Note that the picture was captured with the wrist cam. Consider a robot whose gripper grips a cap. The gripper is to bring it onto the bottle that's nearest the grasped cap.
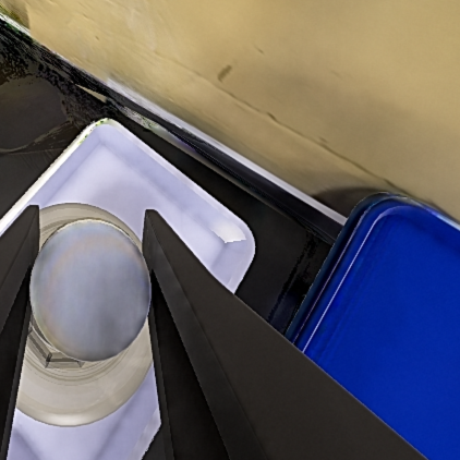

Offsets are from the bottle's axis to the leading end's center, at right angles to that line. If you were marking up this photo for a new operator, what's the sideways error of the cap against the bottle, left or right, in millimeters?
Right, 7.5 mm

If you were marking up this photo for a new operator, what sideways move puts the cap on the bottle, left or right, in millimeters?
Left, 7.5 mm

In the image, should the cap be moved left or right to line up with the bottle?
Left

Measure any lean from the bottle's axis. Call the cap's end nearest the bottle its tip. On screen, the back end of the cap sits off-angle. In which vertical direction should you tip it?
Up

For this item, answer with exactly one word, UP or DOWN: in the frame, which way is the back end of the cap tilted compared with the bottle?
DOWN

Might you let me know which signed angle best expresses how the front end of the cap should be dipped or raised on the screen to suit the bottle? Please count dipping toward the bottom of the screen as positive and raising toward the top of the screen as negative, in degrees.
+4°

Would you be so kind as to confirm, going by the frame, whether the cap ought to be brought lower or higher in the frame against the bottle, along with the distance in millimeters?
Lower, 9.1 mm

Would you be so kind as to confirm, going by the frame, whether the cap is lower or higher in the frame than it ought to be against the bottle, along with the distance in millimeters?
Higher, 9.1 mm

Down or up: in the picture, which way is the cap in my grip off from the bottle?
up
